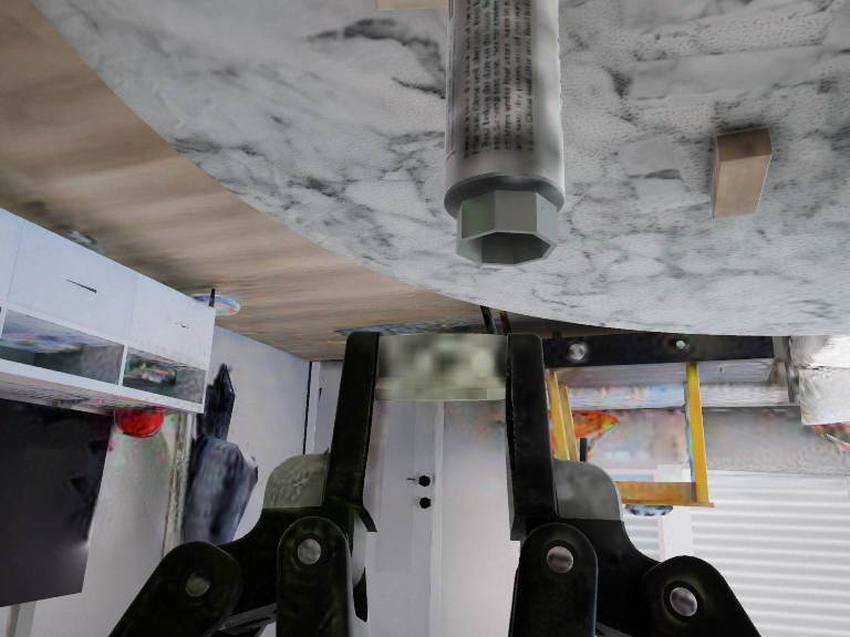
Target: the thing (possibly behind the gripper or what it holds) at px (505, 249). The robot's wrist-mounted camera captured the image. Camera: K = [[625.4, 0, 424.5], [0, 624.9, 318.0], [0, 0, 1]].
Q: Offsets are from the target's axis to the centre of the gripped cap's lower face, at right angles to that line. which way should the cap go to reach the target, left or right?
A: right
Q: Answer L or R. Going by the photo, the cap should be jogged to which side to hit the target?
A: R
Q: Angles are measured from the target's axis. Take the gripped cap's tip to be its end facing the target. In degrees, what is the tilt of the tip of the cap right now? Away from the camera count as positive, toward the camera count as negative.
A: -10.5°
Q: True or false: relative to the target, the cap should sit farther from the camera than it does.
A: True
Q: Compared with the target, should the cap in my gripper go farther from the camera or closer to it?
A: It should go farther from the camera.
